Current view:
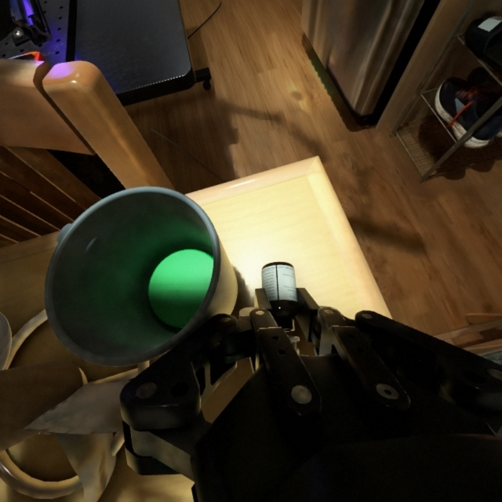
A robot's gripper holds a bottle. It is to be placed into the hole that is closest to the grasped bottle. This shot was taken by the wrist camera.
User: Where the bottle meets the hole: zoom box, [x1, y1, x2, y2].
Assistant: [240, 240, 360, 360]
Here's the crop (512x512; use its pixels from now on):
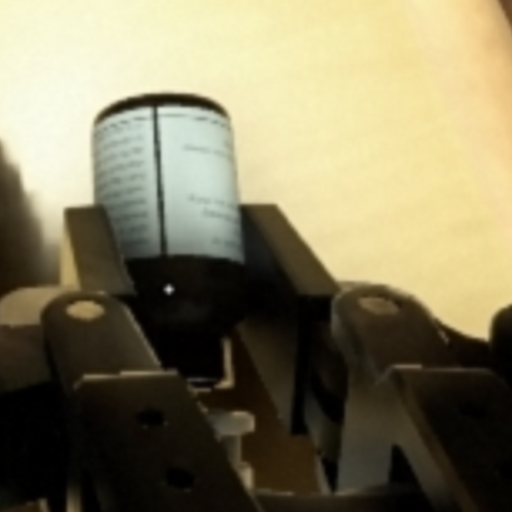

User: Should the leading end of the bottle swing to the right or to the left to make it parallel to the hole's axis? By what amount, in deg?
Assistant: 2° left

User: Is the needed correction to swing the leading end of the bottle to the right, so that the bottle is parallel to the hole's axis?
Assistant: No

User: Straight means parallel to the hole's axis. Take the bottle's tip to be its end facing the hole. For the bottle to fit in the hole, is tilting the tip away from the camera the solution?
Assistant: Yes

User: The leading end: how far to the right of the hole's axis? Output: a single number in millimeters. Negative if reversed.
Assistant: 0
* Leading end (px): x=177, y=385
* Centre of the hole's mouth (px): x=178, y=412
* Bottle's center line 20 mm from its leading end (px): x=169, y=263
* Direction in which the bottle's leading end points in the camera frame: [0.01, 0.90, -0.44]
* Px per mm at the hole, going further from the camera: 0.3
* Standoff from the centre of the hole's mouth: 4 mm
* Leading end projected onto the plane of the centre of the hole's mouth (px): x=178, y=414
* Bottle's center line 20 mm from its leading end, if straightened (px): x=174, y=260
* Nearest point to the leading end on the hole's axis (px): x=177, y=384
